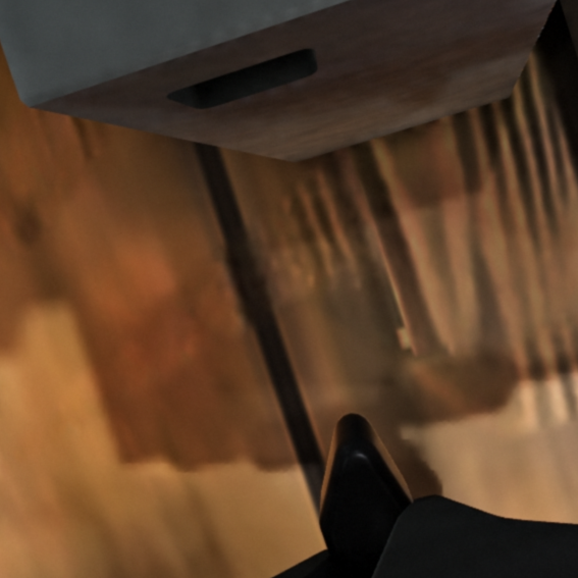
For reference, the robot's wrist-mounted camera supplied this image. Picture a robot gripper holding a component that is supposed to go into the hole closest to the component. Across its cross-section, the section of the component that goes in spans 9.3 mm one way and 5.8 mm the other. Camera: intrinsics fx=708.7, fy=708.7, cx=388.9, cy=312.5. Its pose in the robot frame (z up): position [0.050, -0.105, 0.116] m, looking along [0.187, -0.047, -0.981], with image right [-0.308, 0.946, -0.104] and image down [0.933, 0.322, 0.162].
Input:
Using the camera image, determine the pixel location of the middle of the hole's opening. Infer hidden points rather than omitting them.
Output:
(251, 81)
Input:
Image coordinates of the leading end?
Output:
(348, 422)
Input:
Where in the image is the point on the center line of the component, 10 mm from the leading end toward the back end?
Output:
(370, 517)
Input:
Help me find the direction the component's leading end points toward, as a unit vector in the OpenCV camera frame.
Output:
[-0.20, -0.95, -0.25]
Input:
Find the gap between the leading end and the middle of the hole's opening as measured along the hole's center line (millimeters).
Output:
32 mm
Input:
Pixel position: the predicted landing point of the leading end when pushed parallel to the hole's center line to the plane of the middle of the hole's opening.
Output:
(242, 72)
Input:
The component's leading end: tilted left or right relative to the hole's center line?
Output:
right
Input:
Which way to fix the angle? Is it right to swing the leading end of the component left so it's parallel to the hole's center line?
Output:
yes
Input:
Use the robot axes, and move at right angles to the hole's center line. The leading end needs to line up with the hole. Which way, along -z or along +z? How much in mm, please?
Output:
-z, 4 mm
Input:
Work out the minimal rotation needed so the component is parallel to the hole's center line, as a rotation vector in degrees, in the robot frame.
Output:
[4, -5, 5]
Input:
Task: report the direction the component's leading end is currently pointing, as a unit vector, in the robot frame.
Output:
[-0.87, -0.48, 0.11]
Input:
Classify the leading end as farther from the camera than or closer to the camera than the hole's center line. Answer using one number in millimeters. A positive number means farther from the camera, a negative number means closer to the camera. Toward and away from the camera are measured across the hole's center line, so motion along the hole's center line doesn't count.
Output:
-4
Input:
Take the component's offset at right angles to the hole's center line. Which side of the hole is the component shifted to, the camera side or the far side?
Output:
The camera side, 4 mm.
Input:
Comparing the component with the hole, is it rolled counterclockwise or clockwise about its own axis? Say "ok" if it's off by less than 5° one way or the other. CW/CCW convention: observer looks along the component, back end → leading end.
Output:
ok
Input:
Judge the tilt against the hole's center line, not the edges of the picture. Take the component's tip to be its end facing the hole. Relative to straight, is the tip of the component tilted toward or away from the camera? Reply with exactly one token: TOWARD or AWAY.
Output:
TOWARD
